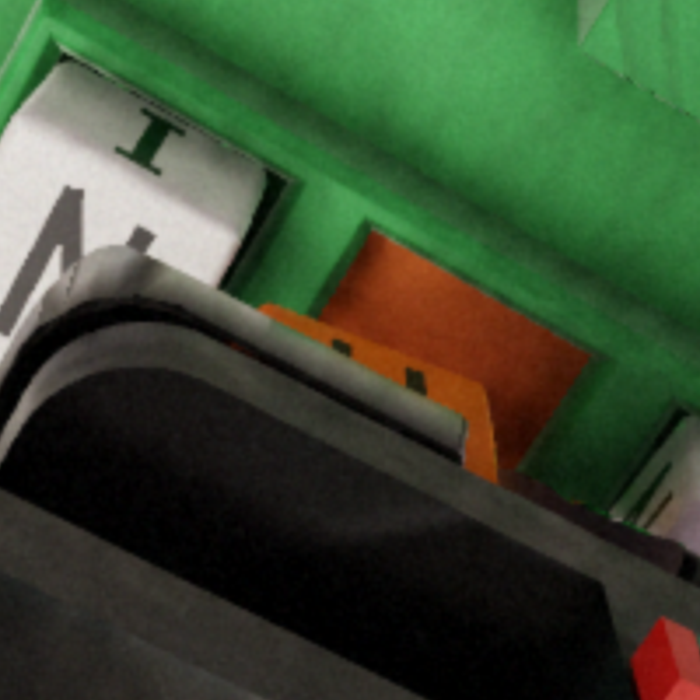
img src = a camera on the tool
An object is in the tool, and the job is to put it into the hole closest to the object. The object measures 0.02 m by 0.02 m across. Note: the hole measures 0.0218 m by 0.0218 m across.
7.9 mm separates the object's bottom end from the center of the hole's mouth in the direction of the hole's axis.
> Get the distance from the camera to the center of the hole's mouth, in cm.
20.8 cm
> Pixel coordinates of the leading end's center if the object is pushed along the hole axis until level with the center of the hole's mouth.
[336, 409]
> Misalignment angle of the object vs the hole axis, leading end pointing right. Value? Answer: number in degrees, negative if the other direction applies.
-6.4
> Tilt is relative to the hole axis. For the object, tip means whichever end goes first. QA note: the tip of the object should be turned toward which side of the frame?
Right
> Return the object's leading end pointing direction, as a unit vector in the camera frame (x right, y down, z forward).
[0.05, -0.44, 0.90]
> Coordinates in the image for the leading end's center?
[327, 443]
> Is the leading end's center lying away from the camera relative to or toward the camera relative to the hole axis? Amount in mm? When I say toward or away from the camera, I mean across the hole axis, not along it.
Away, 1.7 mm
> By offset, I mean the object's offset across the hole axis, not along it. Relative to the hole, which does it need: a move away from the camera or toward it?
toward
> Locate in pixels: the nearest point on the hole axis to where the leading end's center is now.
[411, 440]
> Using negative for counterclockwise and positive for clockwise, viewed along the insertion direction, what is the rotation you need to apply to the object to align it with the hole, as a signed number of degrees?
+6.7°
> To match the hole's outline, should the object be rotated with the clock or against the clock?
with
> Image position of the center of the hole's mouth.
[417, 406]
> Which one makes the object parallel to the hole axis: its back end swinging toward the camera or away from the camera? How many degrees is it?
Toward, 3.1°
